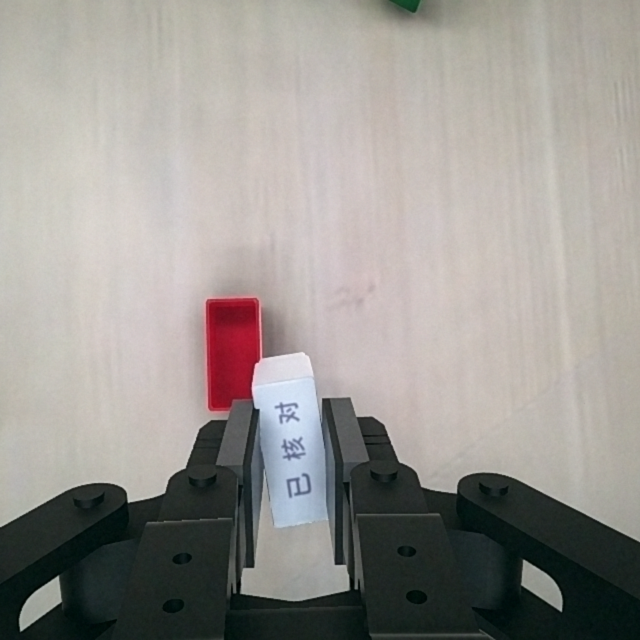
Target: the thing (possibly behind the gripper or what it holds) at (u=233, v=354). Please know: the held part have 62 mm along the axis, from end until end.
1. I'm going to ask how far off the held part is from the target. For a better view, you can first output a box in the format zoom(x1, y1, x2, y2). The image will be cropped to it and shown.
zoom(110, 240, 460, 590)
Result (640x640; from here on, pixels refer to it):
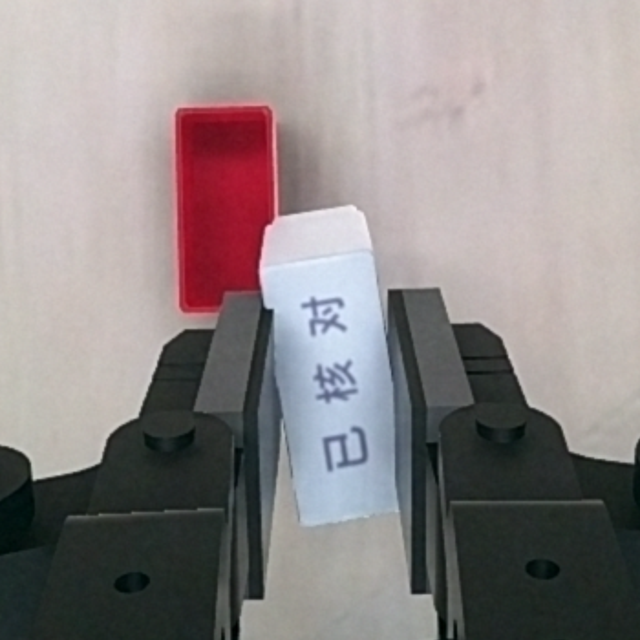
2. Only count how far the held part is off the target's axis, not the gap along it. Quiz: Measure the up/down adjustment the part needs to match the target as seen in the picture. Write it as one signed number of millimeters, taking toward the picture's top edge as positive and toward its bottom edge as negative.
+17.3 mm
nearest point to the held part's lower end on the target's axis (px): (224, 208)
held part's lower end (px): (329, 306)
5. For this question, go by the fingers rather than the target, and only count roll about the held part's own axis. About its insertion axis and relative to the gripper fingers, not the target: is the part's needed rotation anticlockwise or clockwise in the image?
clockwise
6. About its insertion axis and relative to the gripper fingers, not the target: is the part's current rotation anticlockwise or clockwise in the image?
anticlockwise
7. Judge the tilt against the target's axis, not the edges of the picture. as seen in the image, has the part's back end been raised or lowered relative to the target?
it's been lowered.
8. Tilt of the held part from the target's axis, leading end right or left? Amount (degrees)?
0°
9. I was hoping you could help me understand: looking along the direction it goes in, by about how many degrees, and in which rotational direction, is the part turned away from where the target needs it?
7° counterclockwise
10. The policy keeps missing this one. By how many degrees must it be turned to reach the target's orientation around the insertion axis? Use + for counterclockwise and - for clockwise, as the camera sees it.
-7°
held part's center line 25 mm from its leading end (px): (331, 333)
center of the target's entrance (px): (225, 208)
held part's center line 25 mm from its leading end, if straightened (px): (331, 319)
